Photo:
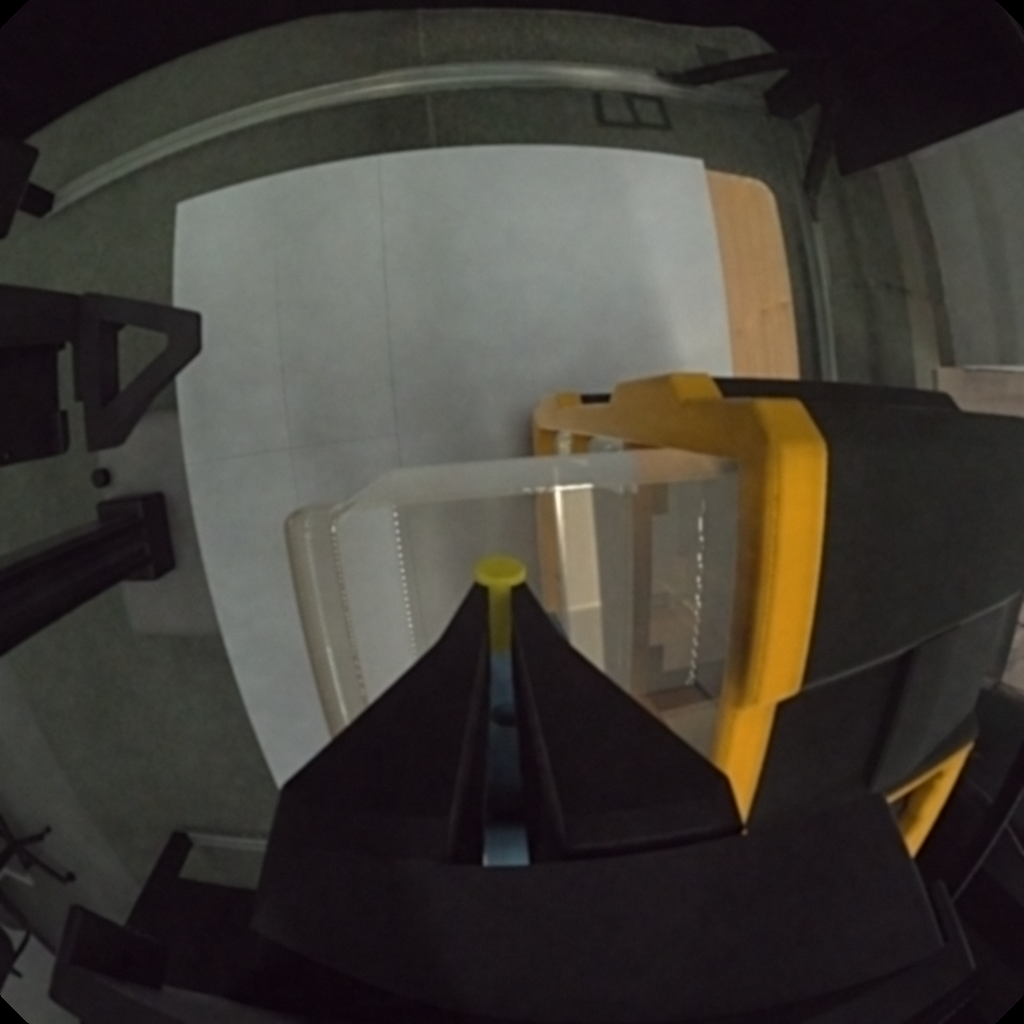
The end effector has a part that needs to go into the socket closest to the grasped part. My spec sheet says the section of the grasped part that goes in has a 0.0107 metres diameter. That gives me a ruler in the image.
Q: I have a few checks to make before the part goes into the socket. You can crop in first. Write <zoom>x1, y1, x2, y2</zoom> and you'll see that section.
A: <zoom>330, 510, 580, 760</zoom>
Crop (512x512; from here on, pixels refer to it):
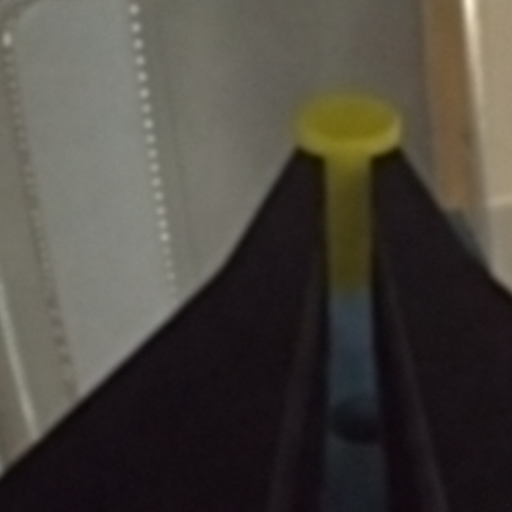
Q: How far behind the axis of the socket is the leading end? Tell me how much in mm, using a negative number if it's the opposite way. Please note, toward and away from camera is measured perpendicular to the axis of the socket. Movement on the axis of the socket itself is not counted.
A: -1
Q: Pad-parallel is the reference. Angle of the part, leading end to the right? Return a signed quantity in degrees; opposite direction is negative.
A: -2
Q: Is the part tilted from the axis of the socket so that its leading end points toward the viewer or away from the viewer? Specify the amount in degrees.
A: away, 10 degrees
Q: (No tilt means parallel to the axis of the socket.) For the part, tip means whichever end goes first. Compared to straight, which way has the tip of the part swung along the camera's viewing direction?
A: Away from the camera
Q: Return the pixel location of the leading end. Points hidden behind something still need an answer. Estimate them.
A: (343, 286)
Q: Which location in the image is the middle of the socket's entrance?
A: (369, 418)
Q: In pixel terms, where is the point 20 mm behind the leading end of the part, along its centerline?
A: (347, 147)
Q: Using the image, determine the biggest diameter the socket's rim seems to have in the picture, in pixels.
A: 88 px
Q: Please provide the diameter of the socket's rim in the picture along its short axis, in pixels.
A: 50 px
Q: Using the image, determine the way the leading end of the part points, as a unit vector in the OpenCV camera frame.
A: [-0.03, 0.93, 0.37]
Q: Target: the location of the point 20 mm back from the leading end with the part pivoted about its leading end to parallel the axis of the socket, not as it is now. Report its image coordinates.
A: (334, 134)
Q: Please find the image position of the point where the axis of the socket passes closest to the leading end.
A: (362, 280)
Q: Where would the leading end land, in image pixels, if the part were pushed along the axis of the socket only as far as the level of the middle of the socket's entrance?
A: (352, 425)
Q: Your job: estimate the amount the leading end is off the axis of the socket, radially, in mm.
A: 3 mm
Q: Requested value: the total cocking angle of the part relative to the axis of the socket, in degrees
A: 11 degrees
